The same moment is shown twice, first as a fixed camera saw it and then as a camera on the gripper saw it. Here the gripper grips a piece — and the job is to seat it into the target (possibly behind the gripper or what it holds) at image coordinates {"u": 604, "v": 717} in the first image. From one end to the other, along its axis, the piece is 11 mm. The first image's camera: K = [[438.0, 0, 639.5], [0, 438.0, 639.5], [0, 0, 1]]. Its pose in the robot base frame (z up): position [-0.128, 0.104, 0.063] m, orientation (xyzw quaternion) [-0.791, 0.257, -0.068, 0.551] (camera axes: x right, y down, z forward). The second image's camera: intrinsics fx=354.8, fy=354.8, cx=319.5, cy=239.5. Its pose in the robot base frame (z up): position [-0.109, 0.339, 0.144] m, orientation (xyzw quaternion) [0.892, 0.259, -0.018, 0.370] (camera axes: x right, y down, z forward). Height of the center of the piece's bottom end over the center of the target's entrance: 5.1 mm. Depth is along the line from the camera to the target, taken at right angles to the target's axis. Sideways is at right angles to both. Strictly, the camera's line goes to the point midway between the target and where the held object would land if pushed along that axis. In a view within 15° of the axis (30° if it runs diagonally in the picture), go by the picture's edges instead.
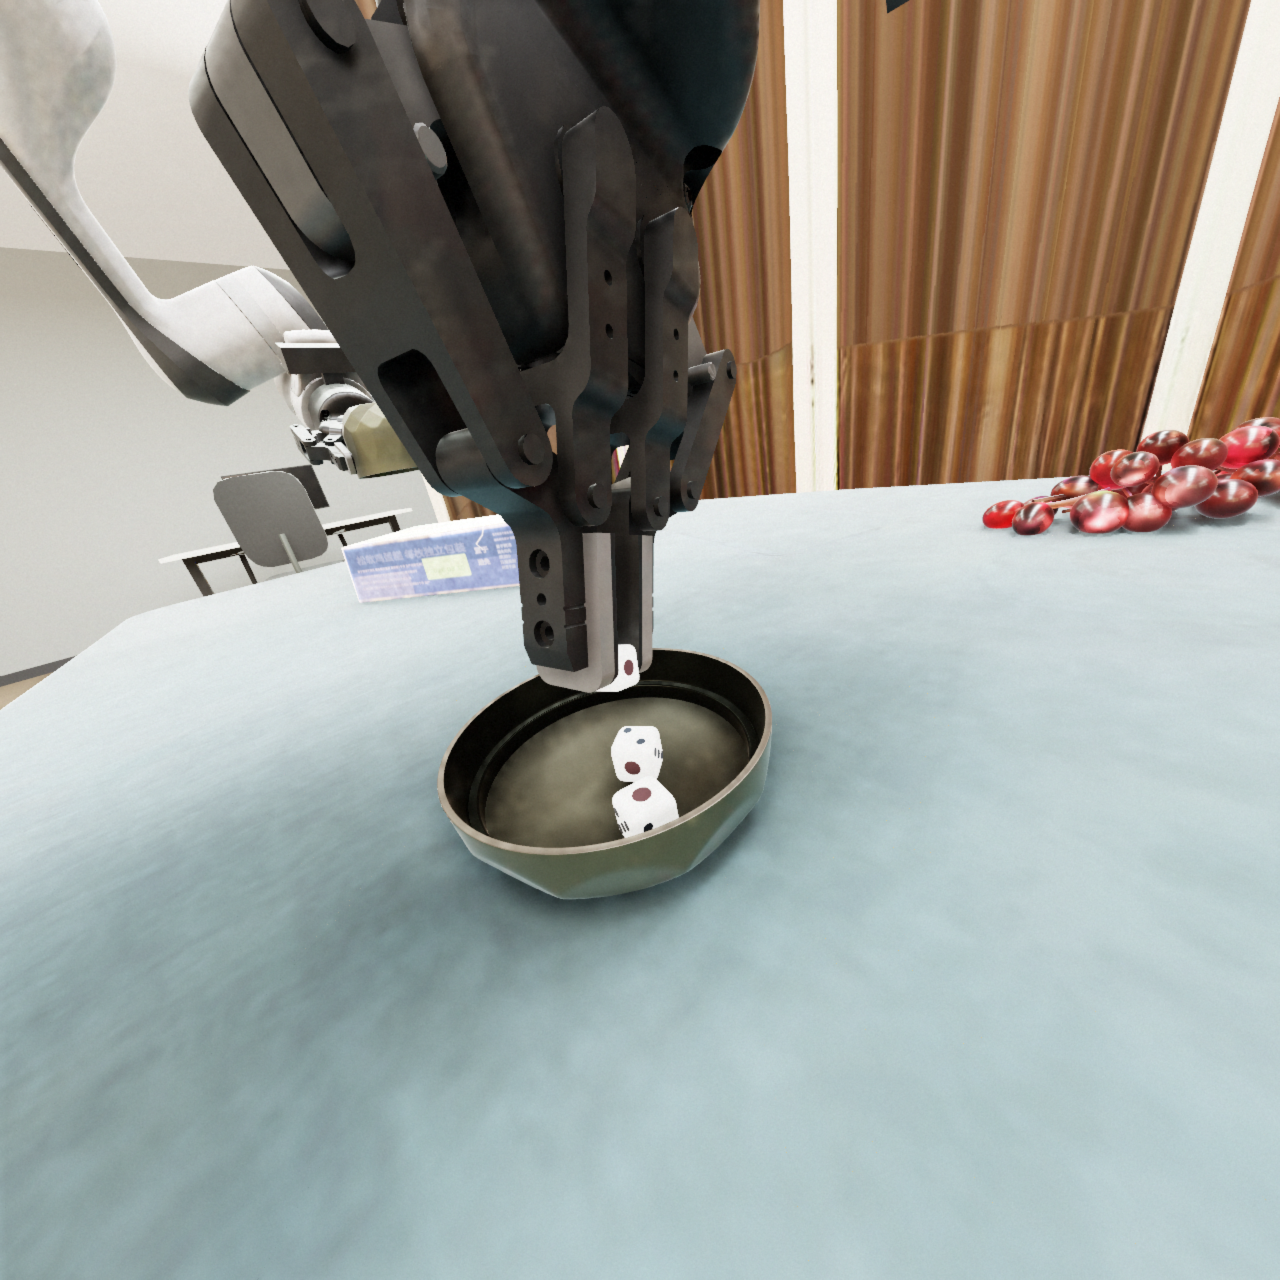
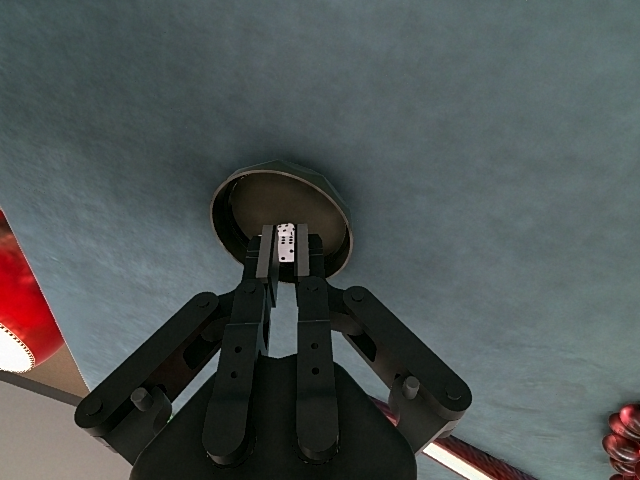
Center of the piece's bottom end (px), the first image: (615,688)
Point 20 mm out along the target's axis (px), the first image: (587,647)
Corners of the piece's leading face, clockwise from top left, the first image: (586,693), (611,683), (643,683), (618,694)
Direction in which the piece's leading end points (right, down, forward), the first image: [0.13, 0.99, 0.11]
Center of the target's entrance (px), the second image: (279,235)
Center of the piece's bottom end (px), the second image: (288,242)
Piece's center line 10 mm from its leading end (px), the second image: (287,253)
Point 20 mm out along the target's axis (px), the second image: (267,259)
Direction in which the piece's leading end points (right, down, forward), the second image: [-0.04, -0.57, 0.82]
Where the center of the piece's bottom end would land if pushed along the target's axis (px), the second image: (290,236)
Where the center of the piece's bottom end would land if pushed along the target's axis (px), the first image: (618,704)
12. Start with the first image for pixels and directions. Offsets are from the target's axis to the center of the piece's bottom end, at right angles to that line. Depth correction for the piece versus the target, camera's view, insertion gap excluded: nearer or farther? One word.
nearer
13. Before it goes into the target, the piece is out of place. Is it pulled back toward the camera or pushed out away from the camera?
Pushed out
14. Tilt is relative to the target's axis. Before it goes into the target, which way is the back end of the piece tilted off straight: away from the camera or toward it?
The back end is tilted 16° away from the camera.
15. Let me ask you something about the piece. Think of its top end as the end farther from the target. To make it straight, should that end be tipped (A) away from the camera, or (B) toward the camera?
B
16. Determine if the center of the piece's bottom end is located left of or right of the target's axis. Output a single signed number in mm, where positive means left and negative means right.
-4.4
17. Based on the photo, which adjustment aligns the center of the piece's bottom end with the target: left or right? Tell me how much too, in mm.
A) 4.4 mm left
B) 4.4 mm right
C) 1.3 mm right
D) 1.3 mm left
A
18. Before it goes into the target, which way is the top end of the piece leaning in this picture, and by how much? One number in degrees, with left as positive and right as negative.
-5°
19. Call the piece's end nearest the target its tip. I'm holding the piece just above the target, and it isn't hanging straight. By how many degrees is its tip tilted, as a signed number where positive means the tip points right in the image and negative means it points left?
-5°
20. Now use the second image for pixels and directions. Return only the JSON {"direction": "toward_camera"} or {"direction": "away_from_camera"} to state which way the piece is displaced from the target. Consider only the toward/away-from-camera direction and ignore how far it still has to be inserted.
{"direction": "toward_camera"}
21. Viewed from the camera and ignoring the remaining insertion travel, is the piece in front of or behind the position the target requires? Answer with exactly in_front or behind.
in_front
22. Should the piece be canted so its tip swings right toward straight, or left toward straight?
Right
